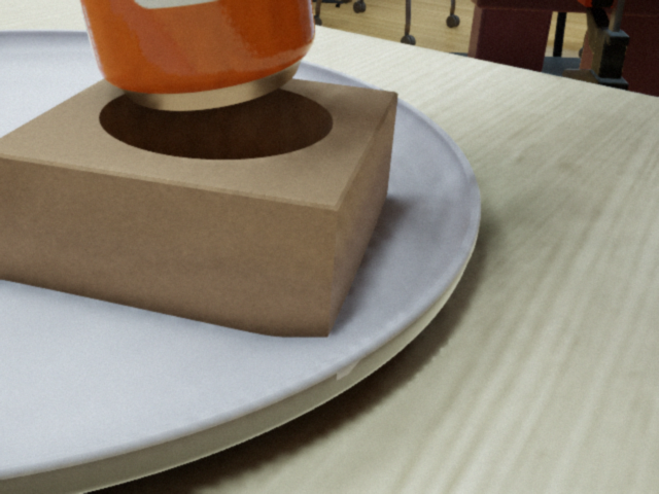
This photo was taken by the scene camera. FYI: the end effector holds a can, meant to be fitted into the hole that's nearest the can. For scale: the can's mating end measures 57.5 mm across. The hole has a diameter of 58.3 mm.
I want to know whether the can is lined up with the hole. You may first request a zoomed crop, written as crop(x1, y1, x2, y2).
crop(0, 0, 410, 410)
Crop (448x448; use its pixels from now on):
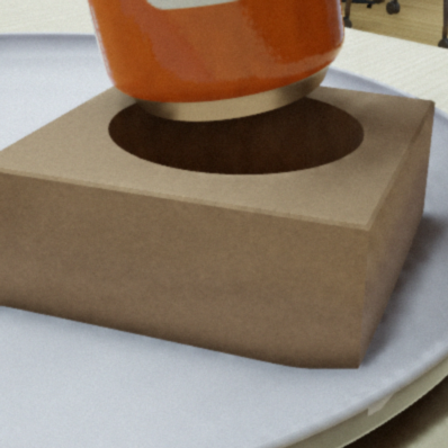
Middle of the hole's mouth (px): (238, 126)
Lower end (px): (232, 85)
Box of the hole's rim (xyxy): [108, 88, 364, 174]
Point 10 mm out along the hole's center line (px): (238, 84)
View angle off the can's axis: 70.7 degrees
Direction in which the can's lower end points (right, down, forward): [0.10, 0.84, 0.53]
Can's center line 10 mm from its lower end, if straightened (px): (232, 44)
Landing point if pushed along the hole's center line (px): (232, 103)

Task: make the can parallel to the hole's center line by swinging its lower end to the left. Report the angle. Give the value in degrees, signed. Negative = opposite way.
9.8

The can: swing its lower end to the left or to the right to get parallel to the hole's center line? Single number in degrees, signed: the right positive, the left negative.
-9.8

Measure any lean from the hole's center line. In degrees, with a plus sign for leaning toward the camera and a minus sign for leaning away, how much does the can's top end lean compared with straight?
+2.8°

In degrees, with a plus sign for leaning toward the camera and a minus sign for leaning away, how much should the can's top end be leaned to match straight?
-2.8°

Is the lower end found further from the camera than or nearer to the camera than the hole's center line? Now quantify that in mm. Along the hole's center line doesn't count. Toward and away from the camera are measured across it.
Further, 16.5 mm

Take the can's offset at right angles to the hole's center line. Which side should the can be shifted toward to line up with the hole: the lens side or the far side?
the lens side

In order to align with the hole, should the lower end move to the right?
Yes

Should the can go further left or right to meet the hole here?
right
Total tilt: 10.2 degrees
